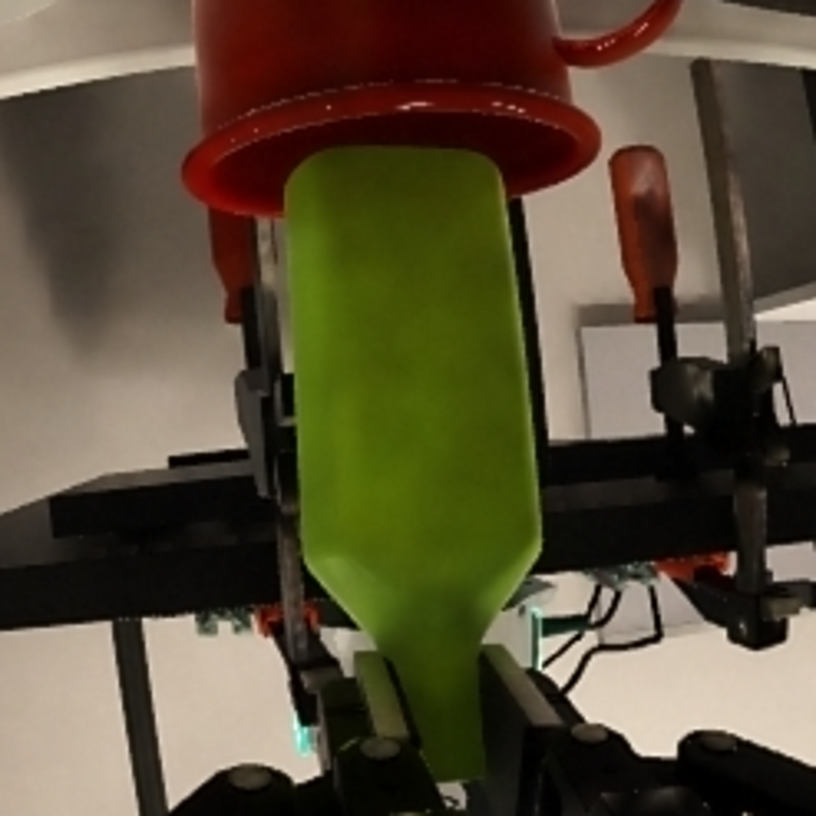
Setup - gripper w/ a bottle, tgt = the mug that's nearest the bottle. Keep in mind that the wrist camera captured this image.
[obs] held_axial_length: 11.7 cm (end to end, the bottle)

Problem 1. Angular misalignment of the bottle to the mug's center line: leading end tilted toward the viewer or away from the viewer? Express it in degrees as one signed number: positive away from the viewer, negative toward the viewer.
16

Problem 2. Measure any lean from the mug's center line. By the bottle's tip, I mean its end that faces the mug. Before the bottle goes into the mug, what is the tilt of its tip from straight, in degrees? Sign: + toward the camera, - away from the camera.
-16°

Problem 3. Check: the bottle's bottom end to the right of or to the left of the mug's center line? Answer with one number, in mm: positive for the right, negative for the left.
0

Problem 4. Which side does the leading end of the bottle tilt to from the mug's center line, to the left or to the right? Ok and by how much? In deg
right, 1 degree

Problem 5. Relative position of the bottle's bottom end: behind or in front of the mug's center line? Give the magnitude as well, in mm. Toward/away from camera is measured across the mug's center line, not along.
Hard to tell from this view: somewhere between 17 mm in front and 5 mm in front. I'd look again from closer, or from another side.

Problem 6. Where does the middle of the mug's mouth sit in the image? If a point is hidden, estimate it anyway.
[393, 173]

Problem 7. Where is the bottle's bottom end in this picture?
[392, 183]

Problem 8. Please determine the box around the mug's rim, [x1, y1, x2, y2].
[205, 110, 579, 217]

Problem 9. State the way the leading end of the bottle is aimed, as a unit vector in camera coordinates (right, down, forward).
[-0.04, -0.99, 0.14]

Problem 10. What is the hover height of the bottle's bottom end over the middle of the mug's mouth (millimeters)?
5 mm

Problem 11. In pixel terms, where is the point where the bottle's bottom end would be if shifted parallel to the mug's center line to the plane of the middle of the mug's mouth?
[389, 159]
